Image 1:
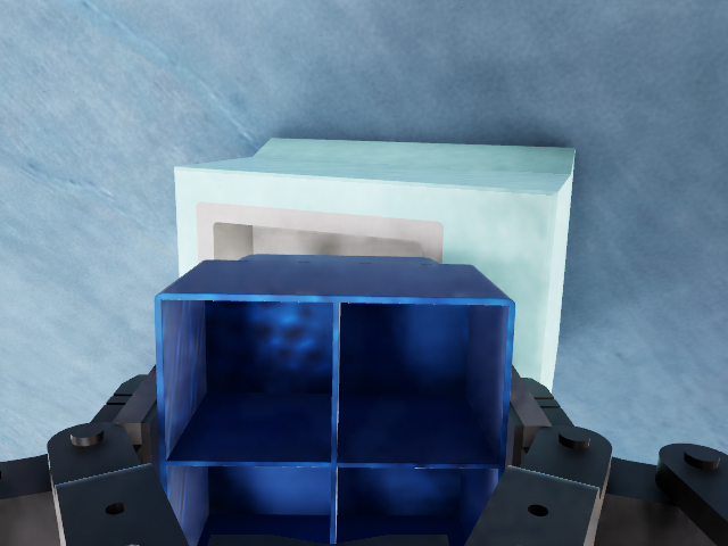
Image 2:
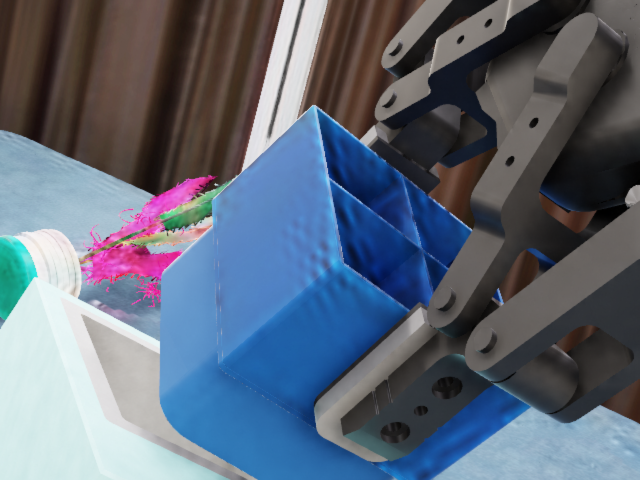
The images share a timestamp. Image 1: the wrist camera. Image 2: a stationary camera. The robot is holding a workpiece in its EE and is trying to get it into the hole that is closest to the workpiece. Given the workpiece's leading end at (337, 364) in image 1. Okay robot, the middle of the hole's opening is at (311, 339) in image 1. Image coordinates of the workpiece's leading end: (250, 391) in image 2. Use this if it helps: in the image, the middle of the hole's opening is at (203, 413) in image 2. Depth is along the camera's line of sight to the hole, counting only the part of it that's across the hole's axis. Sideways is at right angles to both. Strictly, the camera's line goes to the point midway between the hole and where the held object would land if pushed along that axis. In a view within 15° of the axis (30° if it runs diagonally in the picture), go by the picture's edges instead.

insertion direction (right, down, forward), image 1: [0.35, -0.22, 0.91]
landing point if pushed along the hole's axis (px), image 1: (357, 346)
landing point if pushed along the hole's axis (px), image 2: (217, 439)
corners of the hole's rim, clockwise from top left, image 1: (212, 221), (422, 241), (412, 459), (219, 419)
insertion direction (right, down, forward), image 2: [-0.56, 0.82, 0.09]
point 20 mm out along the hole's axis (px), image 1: (280, 362)
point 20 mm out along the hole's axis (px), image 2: (245, 351)
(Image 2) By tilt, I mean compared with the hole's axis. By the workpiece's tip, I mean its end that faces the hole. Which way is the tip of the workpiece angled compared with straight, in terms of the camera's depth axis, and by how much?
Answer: Away from the camera, 18°
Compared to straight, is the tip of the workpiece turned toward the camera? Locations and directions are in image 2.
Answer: No
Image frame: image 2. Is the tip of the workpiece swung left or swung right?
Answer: It's swung left.
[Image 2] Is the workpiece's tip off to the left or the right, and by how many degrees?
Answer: The left, 14°
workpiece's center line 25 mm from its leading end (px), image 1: (336, 397)
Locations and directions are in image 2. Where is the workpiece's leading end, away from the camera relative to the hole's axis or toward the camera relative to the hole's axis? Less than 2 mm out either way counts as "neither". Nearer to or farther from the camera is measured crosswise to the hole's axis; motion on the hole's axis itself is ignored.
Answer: toward
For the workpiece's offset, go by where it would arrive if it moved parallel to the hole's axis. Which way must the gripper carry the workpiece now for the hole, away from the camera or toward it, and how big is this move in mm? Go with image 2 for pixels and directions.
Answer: Away from the camera, 13.4 mm.
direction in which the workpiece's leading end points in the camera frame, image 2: [-0.70, 0.61, 0.38]
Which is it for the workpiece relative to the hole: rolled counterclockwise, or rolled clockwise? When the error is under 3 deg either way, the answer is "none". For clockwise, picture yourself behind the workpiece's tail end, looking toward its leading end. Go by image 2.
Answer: none
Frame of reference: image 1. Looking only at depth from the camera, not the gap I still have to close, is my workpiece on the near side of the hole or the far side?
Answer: It's on the near side.
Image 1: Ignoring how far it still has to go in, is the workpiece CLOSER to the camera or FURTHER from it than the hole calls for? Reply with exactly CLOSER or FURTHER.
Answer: CLOSER
